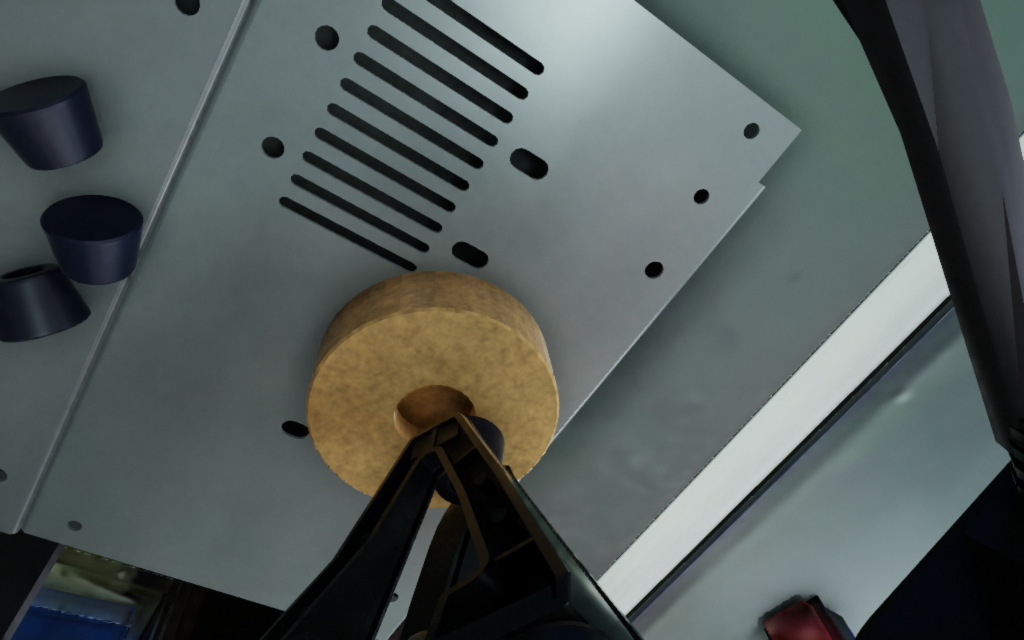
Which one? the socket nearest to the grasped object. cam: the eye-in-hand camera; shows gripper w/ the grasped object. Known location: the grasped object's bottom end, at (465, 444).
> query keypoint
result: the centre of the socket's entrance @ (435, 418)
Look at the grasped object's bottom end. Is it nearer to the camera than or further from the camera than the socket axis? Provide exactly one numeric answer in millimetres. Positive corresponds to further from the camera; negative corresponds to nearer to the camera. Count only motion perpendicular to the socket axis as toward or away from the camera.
3
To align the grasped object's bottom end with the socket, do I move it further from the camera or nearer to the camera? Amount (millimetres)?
3 mm nearer
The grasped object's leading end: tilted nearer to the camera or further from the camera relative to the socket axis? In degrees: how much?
1° nearer
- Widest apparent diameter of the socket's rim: 82 px
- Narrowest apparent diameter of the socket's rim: 64 px
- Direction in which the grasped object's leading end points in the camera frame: [-0.08, -0.52, 0.85]
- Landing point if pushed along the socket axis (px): (464, 425)
